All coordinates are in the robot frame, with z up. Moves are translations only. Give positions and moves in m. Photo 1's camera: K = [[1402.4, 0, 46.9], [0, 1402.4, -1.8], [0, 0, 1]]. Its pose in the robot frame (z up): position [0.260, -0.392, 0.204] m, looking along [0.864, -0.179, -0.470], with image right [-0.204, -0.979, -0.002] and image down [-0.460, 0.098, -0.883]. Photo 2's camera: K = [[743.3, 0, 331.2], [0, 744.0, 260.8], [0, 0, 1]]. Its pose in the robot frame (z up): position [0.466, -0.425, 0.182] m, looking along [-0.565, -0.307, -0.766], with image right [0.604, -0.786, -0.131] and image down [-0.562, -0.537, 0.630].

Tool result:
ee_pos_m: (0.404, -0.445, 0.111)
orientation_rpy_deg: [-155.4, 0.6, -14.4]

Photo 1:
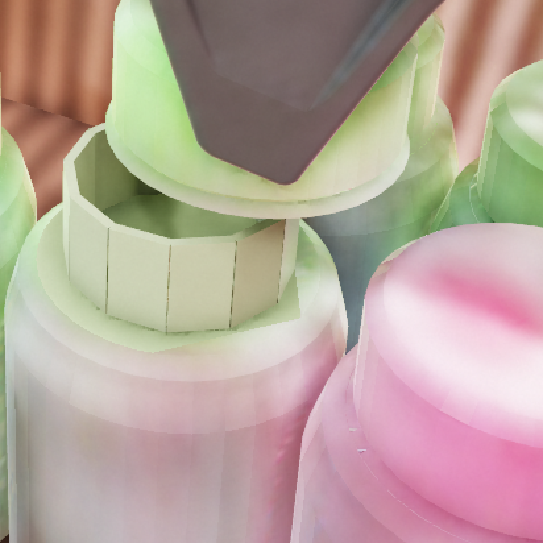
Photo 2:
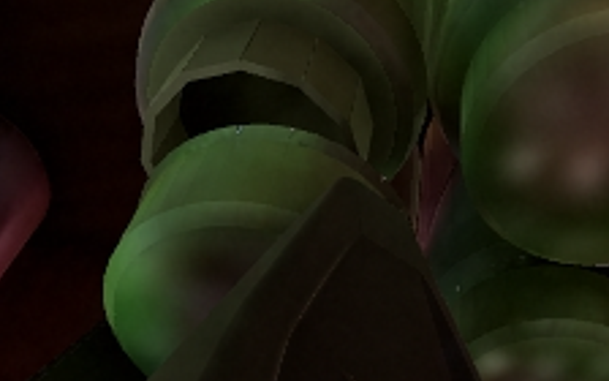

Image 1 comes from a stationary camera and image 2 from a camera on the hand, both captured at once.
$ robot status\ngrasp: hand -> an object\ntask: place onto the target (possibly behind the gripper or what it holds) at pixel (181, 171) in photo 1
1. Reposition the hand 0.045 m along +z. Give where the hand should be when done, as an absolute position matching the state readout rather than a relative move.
(0.404, -0.445, 0.156)
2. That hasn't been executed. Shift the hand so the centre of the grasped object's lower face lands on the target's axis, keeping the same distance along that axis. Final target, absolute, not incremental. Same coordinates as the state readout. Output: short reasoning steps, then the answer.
Now at (0.404, -0.445, 0.111)
Move by (0.003, 0.009, 0.000)
x: 0.404 + 0.003 = 0.407
y: -0.445 + 0.009 = -0.436
z: 0.111 + 0.000 = 0.111
=> (0.407, -0.436, 0.111)
